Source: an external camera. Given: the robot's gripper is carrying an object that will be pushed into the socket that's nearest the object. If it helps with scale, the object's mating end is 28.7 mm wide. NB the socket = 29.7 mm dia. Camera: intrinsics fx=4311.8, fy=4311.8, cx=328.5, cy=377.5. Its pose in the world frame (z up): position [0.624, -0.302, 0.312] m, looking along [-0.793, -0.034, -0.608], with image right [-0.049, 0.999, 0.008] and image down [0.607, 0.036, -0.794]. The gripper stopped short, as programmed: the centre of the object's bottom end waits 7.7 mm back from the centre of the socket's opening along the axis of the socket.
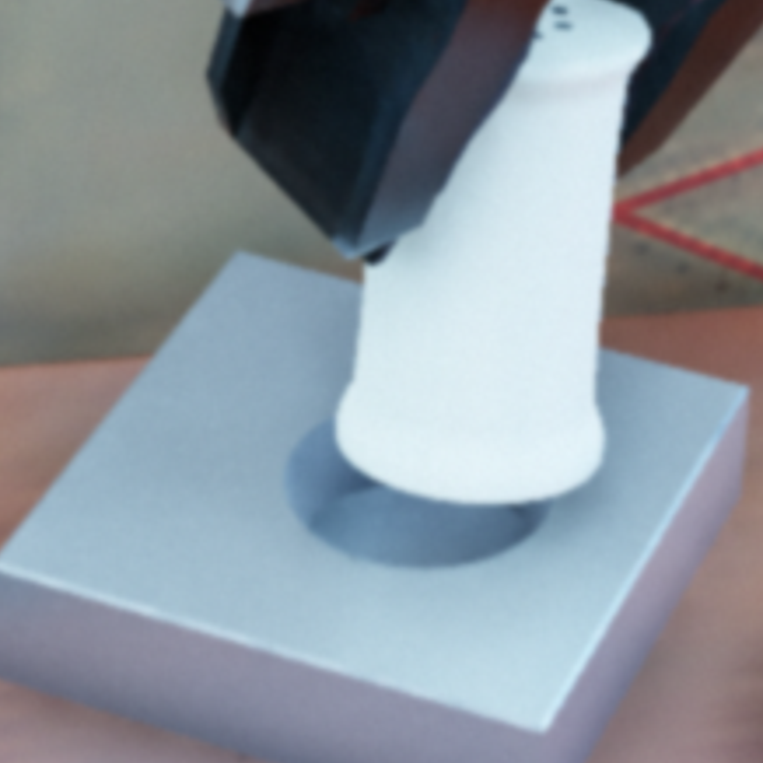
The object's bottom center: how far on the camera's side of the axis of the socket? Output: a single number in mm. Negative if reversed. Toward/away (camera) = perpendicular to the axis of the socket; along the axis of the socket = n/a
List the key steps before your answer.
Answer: Bottom at (468, 448), socket at (420, 481)
Gap along the axis ≈ 7.7 mm
Pushed straight in, it lands at (466, 503)
Its miss has a component of 20.6 px toward the camera
Scale that way ≈ 5.78 px/mm
Offset = 20.6 / 5.78 = 3.6 mm
=> +3.6
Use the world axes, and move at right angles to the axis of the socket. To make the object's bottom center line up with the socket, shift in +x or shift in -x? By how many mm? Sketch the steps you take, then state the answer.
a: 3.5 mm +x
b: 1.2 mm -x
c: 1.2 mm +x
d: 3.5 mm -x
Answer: Move right ≈ -5.1 mm, along [-0.01, 1.00, 0.00]
Move away from the camera ≈ 3.6 mm, along [-1.00, -0.01, 0.00]
x: -5.1 × -0.01 + 3.6 × -1.0 = -3.5 mm
=> d
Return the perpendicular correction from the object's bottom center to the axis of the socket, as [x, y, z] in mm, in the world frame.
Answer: [-3.5, -5.1, 0.0]
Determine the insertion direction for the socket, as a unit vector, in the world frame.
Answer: [0.00, 0.00, -1.00]
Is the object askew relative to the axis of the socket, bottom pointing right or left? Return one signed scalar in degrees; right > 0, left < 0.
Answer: -3
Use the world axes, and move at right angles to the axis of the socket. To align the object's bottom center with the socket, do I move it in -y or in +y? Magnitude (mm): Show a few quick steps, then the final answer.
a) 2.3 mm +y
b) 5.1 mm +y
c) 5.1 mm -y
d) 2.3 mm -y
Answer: Move right ≈ -5.1 mm, along [-0.01, 1.00, 0.00]
Move away from the camera ≈ 3.6 mm, along [-1.00, -0.01, 0.00]
y: -5.1 × 1.0 + 3.6 × -0.01 = -5.1 mm
=> c
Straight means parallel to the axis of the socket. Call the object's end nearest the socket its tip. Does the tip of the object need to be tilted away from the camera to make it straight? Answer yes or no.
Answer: yes
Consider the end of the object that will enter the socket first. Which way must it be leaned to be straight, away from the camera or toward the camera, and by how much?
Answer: Away from the camera, 13°
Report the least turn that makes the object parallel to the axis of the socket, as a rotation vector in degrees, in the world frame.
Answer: [3, 13, 0]
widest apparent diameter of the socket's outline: 272 px
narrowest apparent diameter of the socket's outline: 170 px
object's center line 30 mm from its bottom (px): (491, 190)
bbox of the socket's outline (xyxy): [284, 398, 556, 568]
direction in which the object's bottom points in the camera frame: [-0.07, 0.91, 0.42]
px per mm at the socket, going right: 9.2
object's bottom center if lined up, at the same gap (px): (421, 426)
